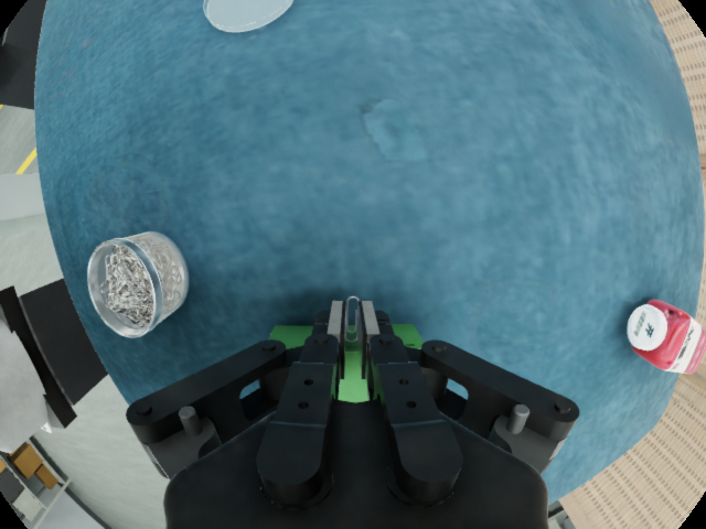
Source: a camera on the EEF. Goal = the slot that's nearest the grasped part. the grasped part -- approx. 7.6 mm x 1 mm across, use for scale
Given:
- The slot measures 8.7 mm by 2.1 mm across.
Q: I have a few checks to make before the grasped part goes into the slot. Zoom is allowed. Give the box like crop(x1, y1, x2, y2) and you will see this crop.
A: crop(300, 240, 420, 360)
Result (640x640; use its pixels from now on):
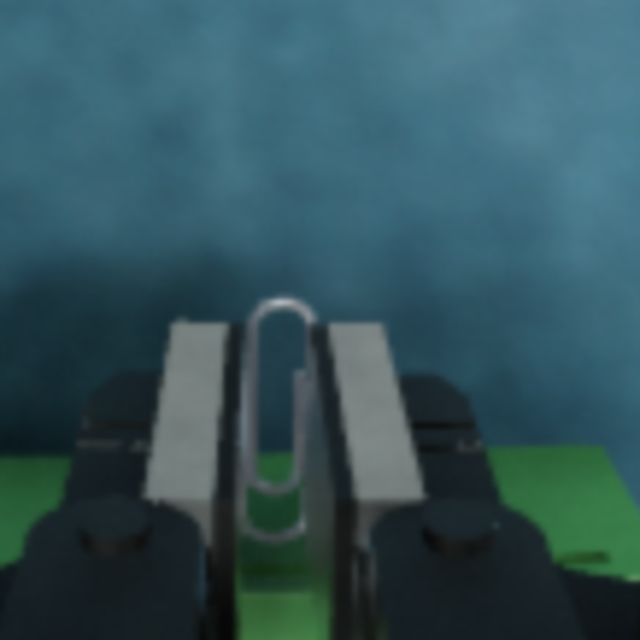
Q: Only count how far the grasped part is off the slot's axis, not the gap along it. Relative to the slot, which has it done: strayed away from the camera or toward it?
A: away
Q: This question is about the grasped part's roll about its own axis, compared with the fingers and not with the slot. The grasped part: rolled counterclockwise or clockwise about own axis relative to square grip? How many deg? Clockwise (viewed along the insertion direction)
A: Unclear from this view: somewhere between 5 degrees clockwise and 32 degrees counterclockwise. I'd look again from closer, or from another side.
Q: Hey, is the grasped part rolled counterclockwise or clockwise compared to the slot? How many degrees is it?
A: Can't tell exactly from this view: somewhere between 21 degrees clockwise and 16 degrees counterclockwise. A closer look or another angle would help.
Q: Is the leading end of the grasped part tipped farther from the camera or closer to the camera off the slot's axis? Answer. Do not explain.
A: Farther
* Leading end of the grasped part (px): (273, 541)
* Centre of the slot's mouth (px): (283, 570)
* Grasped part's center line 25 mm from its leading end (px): (277, 334)
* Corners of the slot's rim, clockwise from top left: (238, 566), (326, 564), (327, 574), (239, 576)
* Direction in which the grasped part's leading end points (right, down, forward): [-0.02, 0.91, 0.41]
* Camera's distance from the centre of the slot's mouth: 15.4 cm
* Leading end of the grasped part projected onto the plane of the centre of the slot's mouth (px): (273, 546)
